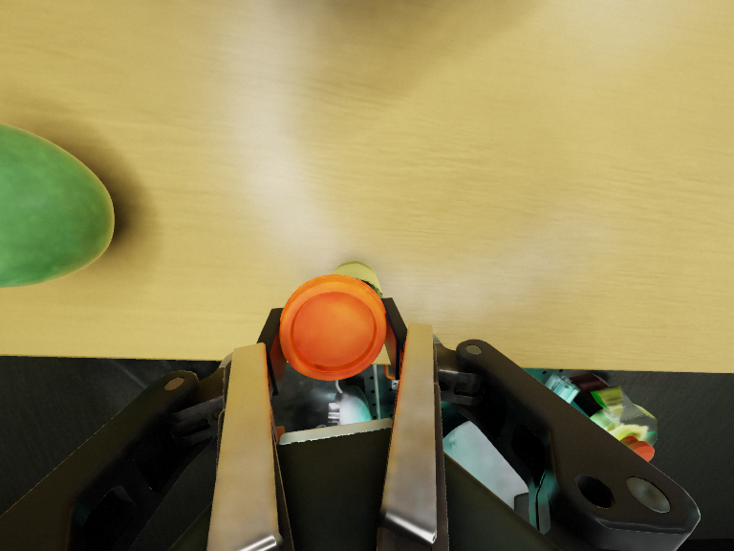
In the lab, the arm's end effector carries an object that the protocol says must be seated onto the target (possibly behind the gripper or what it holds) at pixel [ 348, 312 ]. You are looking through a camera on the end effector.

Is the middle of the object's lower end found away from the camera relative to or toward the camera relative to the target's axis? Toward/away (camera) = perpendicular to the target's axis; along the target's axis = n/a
toward
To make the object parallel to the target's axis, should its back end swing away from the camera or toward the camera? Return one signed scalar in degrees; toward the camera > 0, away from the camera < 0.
-6
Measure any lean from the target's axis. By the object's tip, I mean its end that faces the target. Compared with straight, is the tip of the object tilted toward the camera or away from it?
The tip is tilted 6° away from the camera.
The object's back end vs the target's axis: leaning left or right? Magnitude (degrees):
1° right
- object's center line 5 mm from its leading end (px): [333, 331]
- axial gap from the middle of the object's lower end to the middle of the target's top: 23.9 mm
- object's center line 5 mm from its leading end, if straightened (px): [333, 332]
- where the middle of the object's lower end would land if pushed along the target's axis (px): [335, 303]
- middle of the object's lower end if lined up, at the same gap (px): [349, 337]
